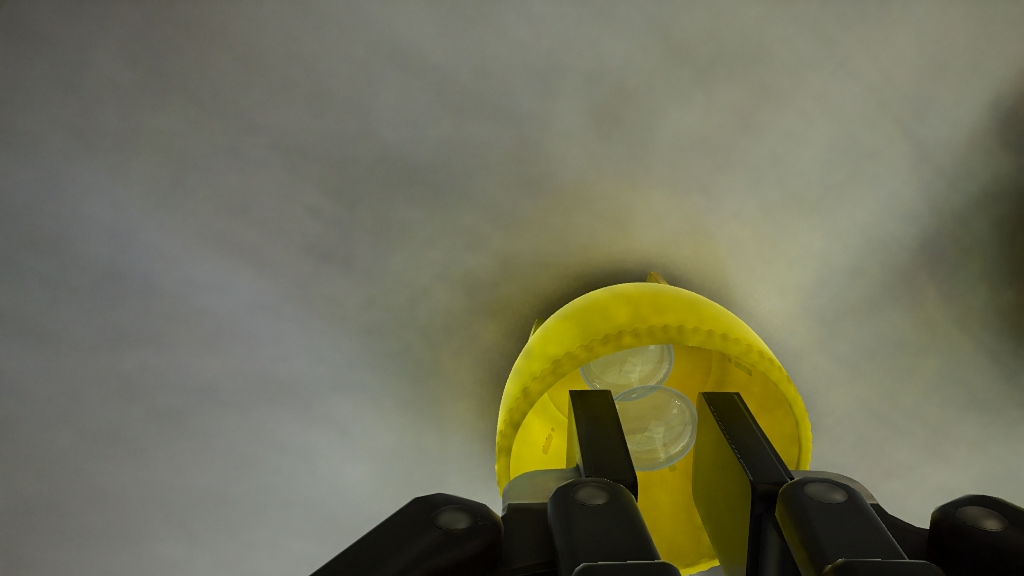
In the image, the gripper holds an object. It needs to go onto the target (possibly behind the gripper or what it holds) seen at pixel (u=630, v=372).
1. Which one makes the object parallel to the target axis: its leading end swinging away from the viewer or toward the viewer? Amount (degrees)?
away, 9 degrees

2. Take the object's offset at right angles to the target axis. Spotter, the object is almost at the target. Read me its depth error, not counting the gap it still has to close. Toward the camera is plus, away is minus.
+2.5 mm

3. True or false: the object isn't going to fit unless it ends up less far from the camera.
False

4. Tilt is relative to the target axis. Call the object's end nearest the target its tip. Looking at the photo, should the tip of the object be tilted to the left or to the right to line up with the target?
To the left.

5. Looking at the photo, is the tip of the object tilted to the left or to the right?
To the right.
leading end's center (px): (645, 418)
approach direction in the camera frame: [-0.04, -0.48, 0.88]
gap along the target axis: 18.7 mm
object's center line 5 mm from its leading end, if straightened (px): (649, 435)
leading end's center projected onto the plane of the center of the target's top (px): (629, 362)
